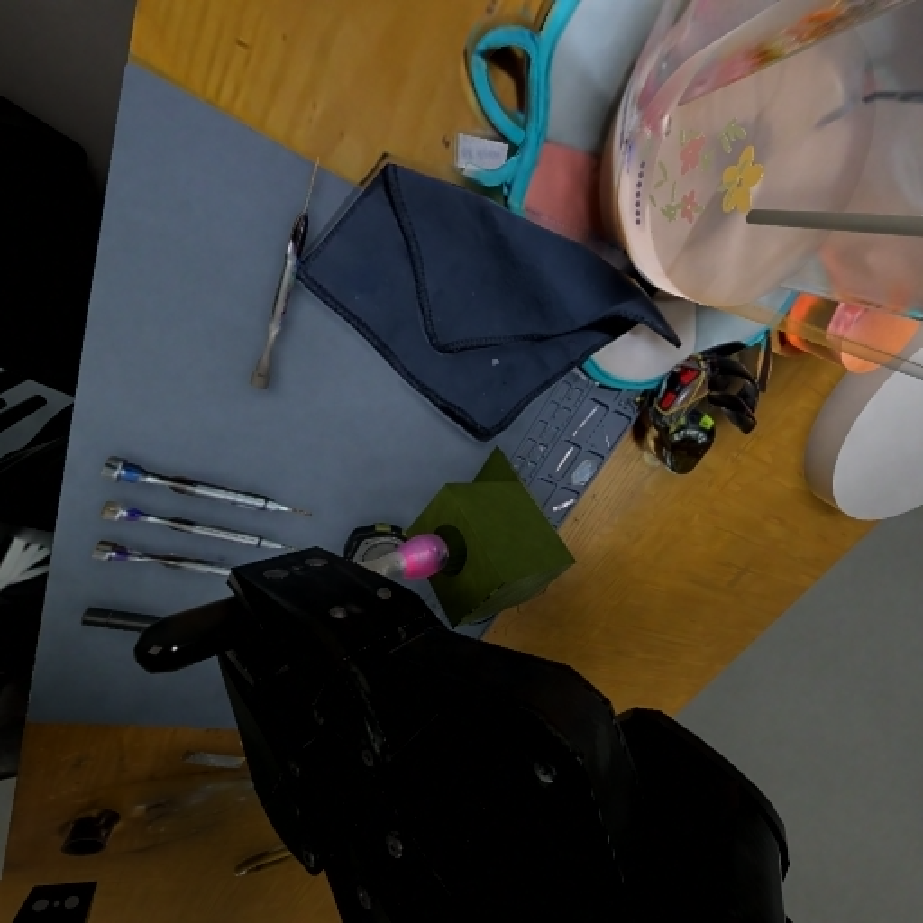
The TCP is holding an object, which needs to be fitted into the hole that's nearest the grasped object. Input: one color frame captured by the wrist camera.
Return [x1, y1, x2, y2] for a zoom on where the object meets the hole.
[300, 470, 490, 660]
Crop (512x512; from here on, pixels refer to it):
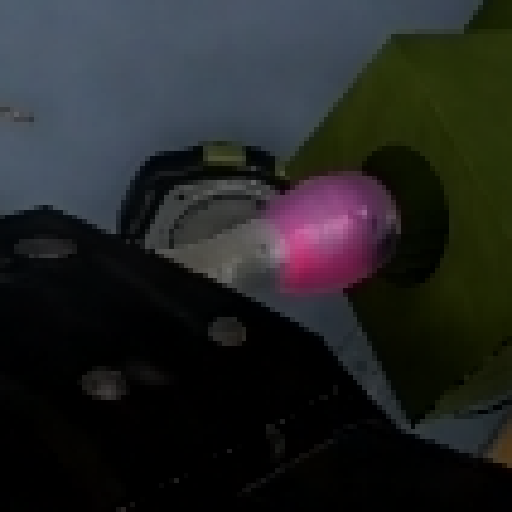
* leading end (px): (380, 214)
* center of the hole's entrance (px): (398, 214)
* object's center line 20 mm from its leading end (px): (293, 244)
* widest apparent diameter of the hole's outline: 144 px
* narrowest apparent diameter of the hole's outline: 96 px
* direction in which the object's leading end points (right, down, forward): [0.58, -0.04, 0.81]
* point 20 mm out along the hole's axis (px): (300, 231)
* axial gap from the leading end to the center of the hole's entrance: 3.2 mm
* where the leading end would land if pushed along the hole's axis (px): (395, 211)
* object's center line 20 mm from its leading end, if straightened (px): (280, 231)

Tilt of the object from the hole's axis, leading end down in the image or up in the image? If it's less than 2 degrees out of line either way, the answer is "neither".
up

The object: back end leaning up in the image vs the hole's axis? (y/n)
no

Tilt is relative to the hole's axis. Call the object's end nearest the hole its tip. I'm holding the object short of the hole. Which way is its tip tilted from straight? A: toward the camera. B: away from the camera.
B

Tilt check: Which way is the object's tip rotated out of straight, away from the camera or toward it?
The tip is rotated 6.6° away from the camera.
